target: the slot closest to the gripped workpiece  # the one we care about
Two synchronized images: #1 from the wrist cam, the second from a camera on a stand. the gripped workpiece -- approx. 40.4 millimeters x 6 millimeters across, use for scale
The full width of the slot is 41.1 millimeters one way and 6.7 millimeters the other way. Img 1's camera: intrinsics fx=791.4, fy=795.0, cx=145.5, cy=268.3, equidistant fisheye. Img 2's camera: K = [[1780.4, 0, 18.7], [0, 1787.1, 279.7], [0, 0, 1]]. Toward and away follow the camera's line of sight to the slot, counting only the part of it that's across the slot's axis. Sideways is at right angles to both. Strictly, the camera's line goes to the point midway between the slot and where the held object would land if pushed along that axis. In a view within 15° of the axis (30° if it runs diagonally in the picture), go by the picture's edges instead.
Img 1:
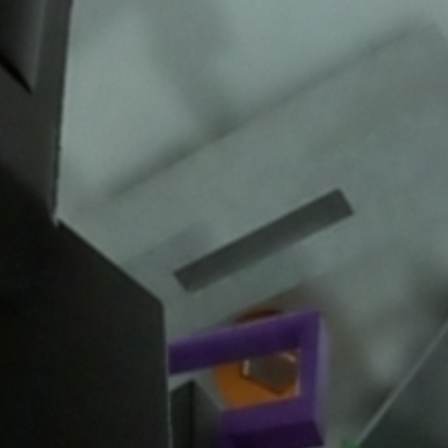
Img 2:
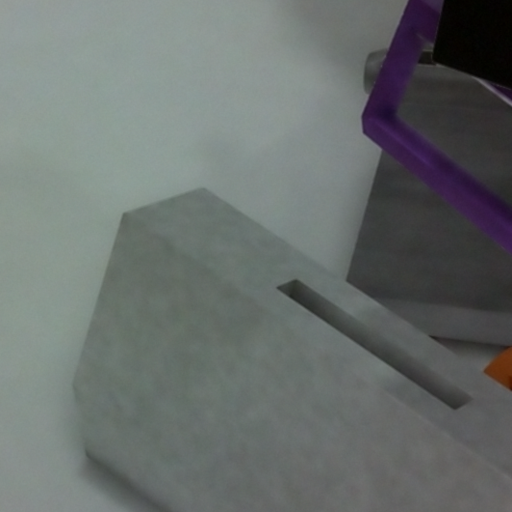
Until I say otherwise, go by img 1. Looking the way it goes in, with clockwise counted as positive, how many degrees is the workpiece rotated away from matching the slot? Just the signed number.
+11.7
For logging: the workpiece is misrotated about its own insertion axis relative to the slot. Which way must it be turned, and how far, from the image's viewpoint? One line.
counterclockwise 11.7 degrees
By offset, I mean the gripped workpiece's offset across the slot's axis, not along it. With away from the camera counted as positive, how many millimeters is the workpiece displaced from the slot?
-1.1 mm
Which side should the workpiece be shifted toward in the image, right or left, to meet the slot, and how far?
Right, 6.3 mm
